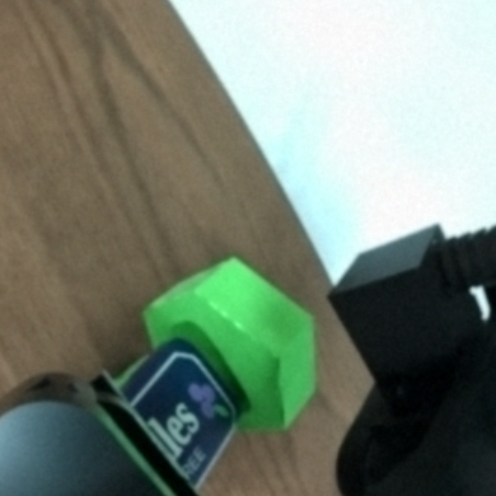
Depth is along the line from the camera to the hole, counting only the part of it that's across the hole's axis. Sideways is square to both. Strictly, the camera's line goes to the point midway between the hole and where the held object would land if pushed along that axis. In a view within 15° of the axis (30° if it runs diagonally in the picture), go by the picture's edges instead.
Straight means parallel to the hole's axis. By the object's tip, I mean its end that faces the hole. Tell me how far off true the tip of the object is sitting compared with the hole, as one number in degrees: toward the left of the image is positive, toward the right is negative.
7°

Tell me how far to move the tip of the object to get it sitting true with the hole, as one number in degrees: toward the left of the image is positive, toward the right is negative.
-7°

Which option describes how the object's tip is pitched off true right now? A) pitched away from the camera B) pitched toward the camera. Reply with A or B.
A

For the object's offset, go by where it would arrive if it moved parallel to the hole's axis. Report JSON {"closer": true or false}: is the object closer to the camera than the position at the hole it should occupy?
{"closer": false}

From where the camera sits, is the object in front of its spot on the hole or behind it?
behind

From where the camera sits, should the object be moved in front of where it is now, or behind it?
in front
